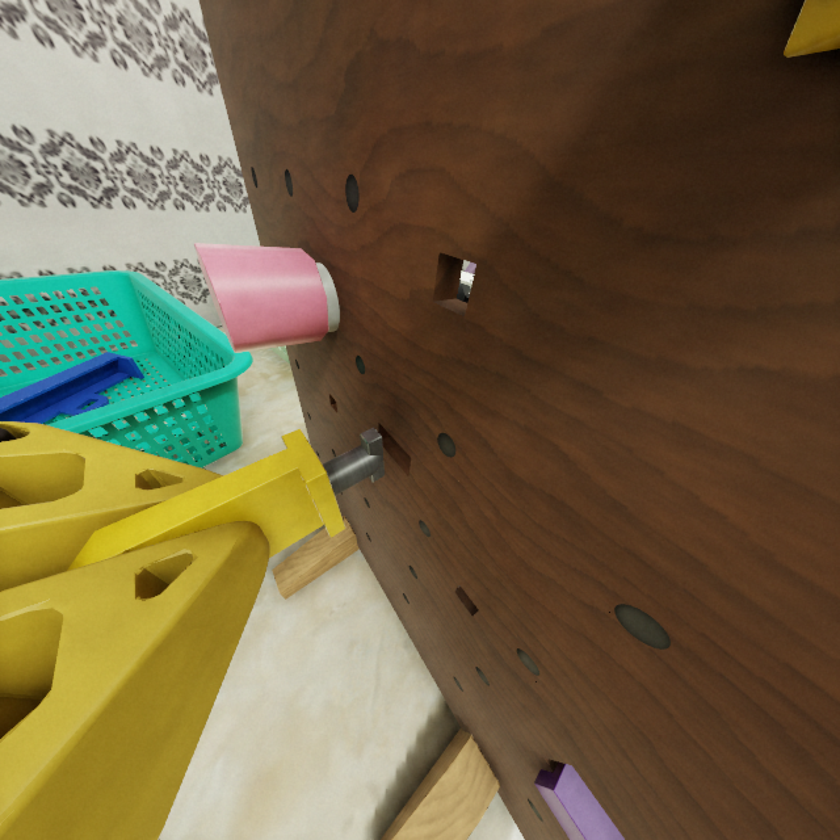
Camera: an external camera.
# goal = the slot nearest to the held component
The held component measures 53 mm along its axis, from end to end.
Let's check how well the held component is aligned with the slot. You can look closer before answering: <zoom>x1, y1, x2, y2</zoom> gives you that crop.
<zoom>140, 270, 440, 570</zoom>
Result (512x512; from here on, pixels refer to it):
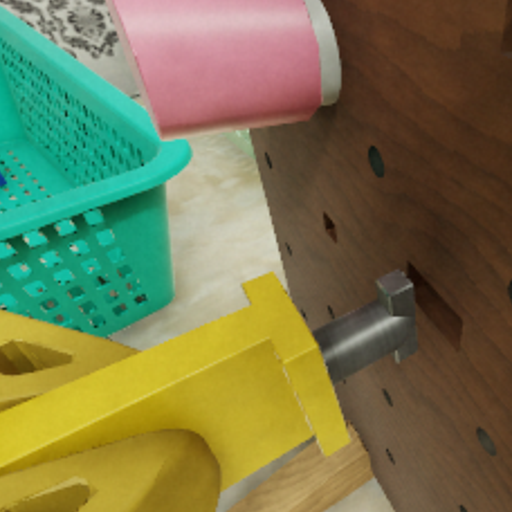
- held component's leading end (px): [409, 312]
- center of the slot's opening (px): [433, 305]
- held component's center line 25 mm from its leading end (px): [235, 404]
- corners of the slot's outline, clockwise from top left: [407, 259], [464, 321], [459, 353], [407, 292]
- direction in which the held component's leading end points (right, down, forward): [0.79, -0.39, 0.48]
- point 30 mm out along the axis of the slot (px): [266, 384]
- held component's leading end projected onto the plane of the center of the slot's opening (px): [459, 288]

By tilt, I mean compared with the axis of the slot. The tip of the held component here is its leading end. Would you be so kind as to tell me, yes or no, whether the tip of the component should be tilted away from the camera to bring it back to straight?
Yes

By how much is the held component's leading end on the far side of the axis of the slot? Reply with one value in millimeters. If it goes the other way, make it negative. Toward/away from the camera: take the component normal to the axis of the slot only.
-12.5

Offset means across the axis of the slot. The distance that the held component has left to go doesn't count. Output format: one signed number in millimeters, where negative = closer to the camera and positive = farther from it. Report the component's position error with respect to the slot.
-12.5

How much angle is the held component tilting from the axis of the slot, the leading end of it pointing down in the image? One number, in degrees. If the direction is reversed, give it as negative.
-2
